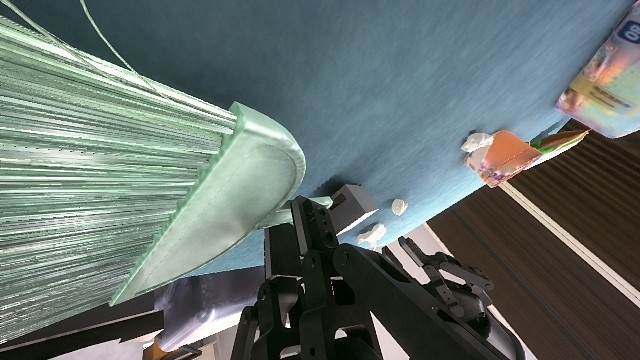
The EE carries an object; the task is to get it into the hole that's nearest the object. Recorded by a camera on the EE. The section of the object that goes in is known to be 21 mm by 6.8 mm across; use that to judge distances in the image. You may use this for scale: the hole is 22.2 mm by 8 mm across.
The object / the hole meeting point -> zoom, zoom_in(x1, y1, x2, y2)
zoom_in(270, 150, 370, 250)
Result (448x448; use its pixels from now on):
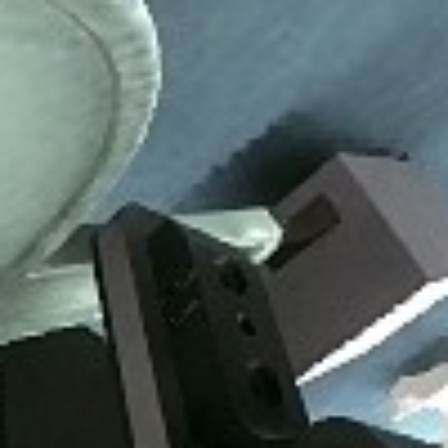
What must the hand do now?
Tilt the object's rear end 3° towards the camera, pivoting on its leading end. Move the object 1.5 mm up in the image and 1.9 mm away from the camera. Then push it straight in.
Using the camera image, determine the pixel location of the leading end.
[256, 245]
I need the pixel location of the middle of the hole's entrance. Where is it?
[297, 233]
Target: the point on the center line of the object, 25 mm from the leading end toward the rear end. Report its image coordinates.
[189, 257]
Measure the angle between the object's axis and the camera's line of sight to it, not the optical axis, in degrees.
29
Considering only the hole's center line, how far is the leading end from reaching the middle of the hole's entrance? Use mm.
Hard to tell from this far: roughly 22 to 43 mm. A closer look would help.
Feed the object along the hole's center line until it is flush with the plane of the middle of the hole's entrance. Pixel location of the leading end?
[305, 238]
